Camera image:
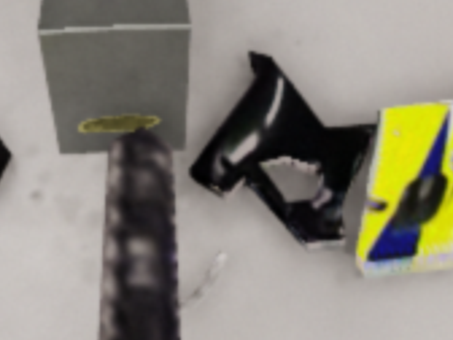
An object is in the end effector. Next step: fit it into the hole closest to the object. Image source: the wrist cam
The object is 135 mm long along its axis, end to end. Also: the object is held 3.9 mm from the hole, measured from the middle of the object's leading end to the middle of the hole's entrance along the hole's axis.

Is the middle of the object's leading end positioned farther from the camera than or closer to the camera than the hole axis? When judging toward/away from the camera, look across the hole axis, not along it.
closer
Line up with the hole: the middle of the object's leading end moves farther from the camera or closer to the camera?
farther
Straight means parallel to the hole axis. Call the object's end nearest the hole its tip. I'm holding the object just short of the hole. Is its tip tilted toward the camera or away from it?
Toward the camera.
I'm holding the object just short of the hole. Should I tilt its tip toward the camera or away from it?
Away from the camera.
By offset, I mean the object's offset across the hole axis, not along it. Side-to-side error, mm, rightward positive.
3.4 mm
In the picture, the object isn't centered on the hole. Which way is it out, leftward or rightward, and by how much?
Rightward, 3.4 mm
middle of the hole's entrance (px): x=119, y=123
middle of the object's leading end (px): x=138, y=127
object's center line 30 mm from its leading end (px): x=138, y=279
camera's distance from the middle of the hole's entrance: 12.6 cm
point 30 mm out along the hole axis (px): x=120, y=252
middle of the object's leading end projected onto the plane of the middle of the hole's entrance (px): x=137, y=113
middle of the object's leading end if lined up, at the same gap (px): x=119, y=137
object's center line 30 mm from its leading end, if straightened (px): x=141, y=263
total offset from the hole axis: 4.2 mm
